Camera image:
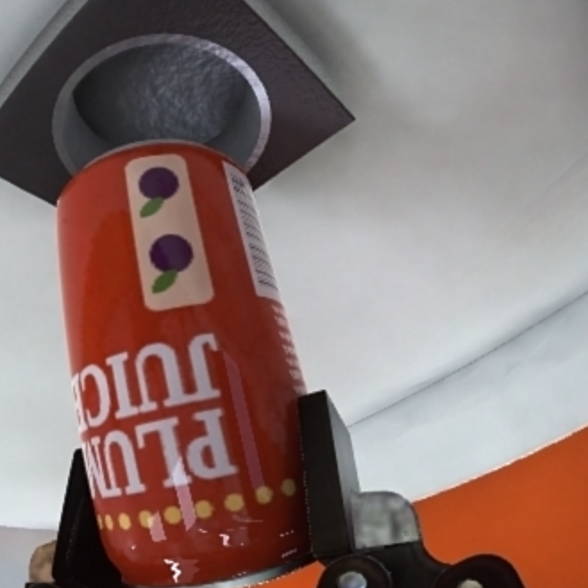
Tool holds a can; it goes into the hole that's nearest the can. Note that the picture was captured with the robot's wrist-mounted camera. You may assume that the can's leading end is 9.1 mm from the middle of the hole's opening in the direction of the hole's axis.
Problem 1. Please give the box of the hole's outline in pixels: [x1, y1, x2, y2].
[62, 43, 260, 202]
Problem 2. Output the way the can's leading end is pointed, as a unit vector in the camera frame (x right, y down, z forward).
[-0.24, -0.90, 0.37]
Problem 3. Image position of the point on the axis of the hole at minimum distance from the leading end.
[163, 152]
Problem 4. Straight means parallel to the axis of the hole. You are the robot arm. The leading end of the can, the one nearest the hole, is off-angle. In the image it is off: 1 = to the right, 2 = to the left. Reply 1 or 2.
2
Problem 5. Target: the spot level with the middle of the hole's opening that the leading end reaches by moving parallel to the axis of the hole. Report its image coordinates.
[150, 169]
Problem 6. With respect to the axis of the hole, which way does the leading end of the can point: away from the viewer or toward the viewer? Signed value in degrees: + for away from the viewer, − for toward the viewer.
-13.1
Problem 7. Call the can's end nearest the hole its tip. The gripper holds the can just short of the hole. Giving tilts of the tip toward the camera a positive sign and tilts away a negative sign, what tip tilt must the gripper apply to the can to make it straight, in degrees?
-13.1°
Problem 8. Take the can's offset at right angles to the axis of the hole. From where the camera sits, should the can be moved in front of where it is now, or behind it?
in front
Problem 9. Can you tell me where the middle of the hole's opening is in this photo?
[162, 132]
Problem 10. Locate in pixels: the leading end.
[150, 189]
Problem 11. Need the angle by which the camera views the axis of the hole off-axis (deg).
37.4°
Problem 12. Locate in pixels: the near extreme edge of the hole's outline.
[161, 43]
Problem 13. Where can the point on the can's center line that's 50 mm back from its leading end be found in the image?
[180, 354]
